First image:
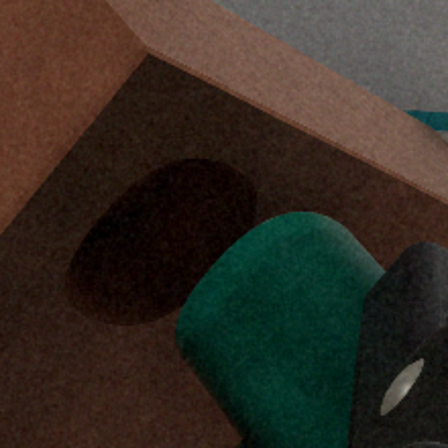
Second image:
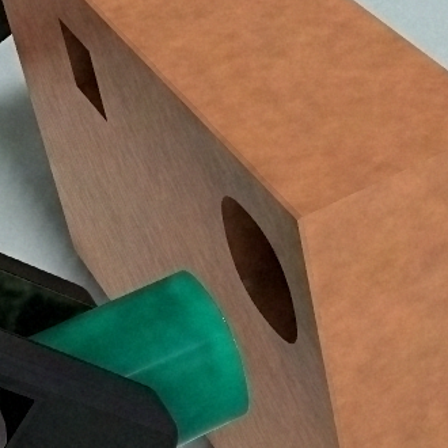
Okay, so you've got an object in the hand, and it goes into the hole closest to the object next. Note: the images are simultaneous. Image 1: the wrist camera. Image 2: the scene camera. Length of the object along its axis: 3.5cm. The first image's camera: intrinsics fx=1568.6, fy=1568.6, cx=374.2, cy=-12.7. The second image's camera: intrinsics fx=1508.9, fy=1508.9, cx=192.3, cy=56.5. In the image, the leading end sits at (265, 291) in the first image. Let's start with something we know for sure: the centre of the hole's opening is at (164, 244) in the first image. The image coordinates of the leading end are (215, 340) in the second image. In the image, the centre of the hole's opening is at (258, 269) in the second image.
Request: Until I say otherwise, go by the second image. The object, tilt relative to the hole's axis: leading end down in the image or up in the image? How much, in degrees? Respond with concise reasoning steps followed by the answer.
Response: Leading end at (215, 340)
10 mm back along its center line: (143, 373)
If it were straight, that would be at (144, 374)
The difference has a component of 1.4 px up in the image
At about 8.21 px/mm, that's 1.4 / 8.21 = 0.2 mm
Its back end leans asin(0.2 / 10) = 1° that way, so its leading end points down in the image
=> Down, 1 degree
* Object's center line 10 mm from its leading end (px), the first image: (326, 365)
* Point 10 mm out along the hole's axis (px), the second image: (188, 302)
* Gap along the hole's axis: 8.7 mm
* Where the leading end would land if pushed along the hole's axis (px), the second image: (275, 312)
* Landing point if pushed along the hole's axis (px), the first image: (216, 231)
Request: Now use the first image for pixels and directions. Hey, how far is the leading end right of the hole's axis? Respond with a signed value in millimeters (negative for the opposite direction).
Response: +4.4
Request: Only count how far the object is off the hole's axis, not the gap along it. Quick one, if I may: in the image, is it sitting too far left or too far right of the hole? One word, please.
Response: right
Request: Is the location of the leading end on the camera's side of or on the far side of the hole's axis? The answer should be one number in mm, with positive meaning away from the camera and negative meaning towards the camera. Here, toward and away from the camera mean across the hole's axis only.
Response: +3.8
